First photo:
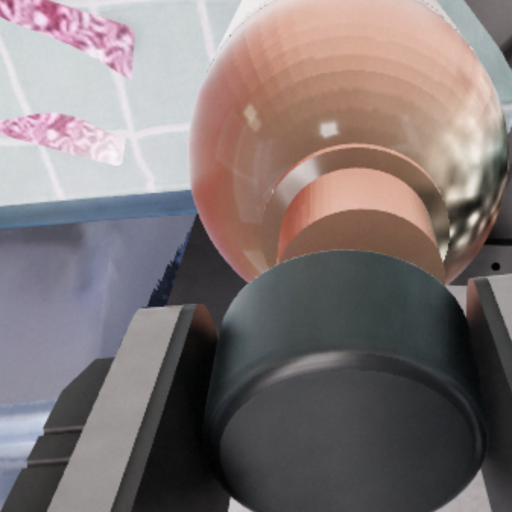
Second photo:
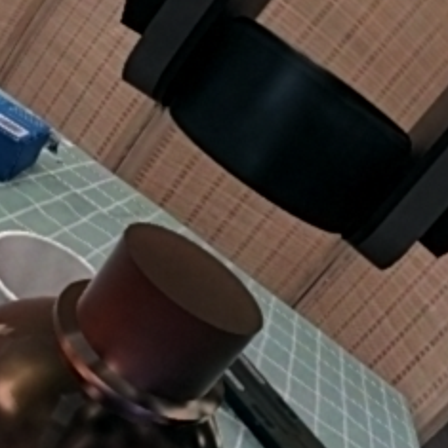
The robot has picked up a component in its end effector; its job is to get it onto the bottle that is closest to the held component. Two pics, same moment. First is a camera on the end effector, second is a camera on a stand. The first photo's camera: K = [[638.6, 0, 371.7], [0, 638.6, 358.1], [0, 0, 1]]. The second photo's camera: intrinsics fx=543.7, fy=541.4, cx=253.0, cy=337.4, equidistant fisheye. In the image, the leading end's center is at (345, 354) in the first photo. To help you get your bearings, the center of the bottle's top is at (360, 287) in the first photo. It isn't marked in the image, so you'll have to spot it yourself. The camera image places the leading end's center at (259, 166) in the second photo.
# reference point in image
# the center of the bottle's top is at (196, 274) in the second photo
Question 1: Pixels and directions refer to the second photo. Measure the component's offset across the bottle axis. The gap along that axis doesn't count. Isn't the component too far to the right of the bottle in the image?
No
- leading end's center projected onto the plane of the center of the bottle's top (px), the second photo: (186, 260)
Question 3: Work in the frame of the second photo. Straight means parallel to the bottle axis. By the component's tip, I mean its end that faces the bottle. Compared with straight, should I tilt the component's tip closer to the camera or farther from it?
Closer to the camera.
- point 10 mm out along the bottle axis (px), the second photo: (237, 222)
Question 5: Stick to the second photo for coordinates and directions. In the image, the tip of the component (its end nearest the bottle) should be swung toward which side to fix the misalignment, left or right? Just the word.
left
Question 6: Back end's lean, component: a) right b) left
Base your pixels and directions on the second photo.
b
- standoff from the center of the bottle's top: 18 mm
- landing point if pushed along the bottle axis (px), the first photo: (341, 276)
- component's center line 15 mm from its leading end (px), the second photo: (323, 82)
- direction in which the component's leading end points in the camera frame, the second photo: [-0.58, 0.69, 0.43]
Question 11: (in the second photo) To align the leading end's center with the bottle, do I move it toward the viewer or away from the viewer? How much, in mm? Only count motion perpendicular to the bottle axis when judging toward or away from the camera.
toward, 2 mm
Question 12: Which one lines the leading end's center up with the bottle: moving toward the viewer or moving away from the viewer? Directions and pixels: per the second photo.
toward
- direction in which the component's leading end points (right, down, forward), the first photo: [-0.04, -0.67, 0.74]
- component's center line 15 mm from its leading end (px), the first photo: (347, 449)
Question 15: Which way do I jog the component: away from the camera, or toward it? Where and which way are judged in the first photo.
away
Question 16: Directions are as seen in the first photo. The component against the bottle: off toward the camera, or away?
toward the camera
